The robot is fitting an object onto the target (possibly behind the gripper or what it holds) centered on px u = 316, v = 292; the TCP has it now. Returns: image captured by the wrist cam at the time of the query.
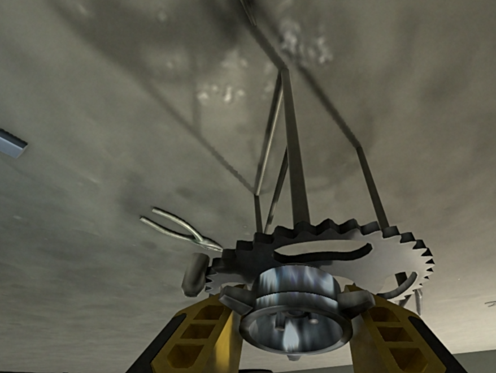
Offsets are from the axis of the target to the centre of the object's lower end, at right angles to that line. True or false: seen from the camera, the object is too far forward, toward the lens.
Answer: True
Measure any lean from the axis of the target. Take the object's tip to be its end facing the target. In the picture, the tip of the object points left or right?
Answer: right
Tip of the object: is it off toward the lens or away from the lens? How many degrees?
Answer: Away from the lens, 11°
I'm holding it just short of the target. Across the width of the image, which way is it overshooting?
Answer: To the left.
